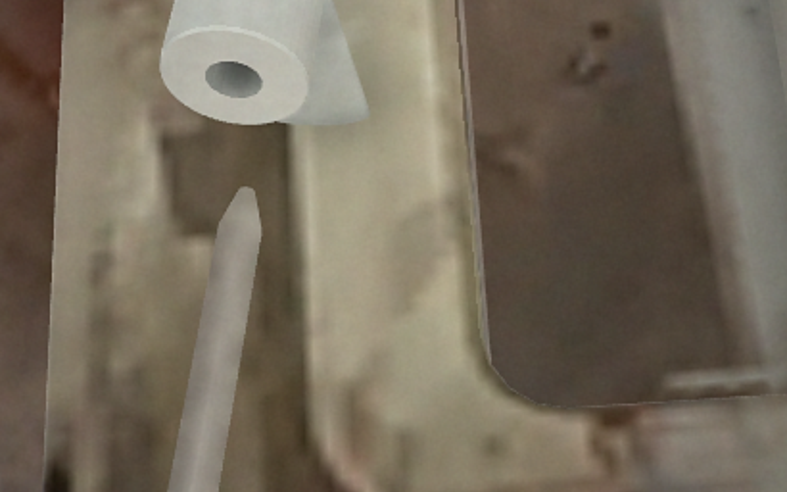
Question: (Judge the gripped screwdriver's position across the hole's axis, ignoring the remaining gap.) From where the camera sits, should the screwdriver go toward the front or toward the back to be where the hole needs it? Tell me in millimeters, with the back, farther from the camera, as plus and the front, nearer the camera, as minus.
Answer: -7.7 mm
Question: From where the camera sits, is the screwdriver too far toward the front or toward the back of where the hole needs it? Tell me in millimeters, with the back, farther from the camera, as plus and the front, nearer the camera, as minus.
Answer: +7.7 mm
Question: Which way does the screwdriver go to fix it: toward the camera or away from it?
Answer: Toward the camera, 7.7 mm.
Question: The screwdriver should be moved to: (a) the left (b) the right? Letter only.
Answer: a
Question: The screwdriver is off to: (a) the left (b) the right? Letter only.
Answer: b
